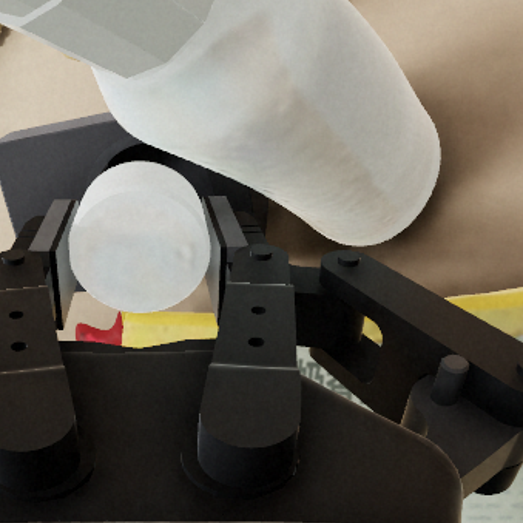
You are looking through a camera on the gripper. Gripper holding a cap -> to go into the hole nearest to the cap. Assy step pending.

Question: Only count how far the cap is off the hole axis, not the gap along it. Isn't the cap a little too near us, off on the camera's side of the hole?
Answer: No

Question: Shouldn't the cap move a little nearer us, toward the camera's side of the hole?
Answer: Yes

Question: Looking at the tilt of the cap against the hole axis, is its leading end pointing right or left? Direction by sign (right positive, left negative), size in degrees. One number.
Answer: -6

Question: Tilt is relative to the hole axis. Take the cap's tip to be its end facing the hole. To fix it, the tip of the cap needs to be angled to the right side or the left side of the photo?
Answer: It needs to be angled to the right side.
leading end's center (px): (141, 219)
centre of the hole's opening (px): (154, 201)
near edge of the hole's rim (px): (172, 145)
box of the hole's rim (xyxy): [95, 142, 213, 255]
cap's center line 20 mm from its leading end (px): (139, 247)
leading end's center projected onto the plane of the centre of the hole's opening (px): (145, 206)
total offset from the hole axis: 3 mm
